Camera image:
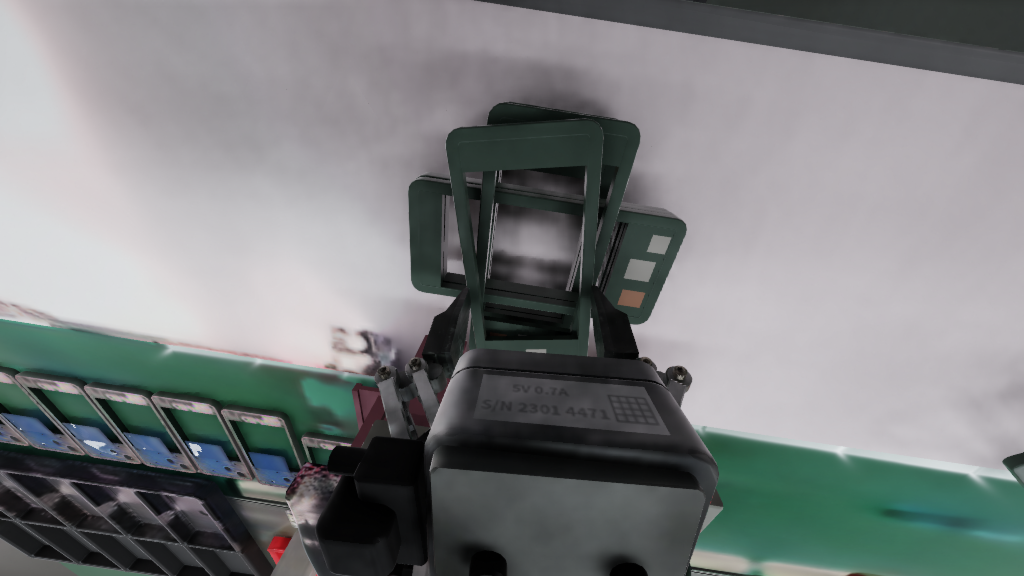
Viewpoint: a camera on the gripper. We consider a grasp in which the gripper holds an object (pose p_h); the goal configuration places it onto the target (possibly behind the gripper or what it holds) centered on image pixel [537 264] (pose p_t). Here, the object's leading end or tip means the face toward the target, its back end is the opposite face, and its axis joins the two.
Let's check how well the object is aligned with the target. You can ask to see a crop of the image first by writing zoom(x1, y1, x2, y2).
zoom(300, 0, 850, 550)
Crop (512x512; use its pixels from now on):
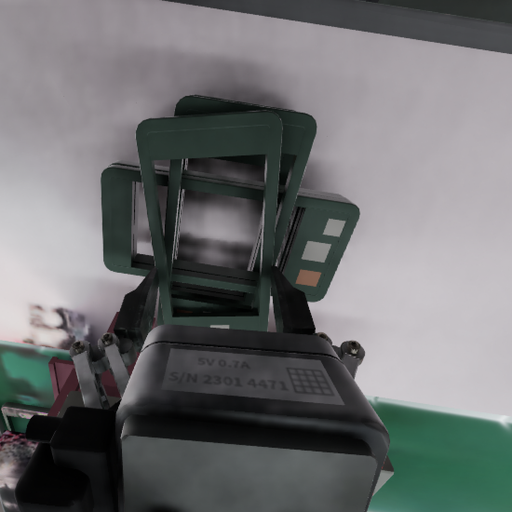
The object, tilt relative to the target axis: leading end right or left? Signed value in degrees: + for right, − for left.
-1.1
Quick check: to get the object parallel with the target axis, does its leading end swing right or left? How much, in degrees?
Right, 1.1 degrees
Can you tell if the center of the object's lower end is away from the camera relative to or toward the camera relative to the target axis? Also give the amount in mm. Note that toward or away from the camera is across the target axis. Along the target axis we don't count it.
Away, 5.0 mm
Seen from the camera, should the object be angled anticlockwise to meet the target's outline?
No
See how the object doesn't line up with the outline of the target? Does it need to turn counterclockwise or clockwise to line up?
clockwise
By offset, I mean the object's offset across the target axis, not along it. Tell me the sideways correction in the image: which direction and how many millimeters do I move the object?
Right, 5.4 mm
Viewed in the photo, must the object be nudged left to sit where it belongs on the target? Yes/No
No
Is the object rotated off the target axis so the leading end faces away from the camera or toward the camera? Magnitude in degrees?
Away, 0.3 degrees
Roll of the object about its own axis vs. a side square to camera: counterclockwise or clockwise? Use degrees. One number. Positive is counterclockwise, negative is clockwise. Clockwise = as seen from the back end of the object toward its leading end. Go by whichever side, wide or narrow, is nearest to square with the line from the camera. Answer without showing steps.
3.4
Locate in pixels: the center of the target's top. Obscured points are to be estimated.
[221, 246]
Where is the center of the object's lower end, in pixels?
[212, 253]
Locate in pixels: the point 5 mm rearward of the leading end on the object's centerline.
[212, 257]
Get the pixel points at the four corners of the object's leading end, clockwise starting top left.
[135, 118], [281, 108], [265, 344], [169, 345]
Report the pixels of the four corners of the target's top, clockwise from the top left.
[174, 92], [323, 115], [251, 345], [155, 331]
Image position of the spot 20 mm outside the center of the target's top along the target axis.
[221, 261]
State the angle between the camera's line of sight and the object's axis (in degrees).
27.2 degrees
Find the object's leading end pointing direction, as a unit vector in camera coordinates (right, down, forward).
[0.06, -0.50, 0.86]
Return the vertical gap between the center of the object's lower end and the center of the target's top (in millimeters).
1.1 mm
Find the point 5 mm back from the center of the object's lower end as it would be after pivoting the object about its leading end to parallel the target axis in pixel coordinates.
[212, 257]
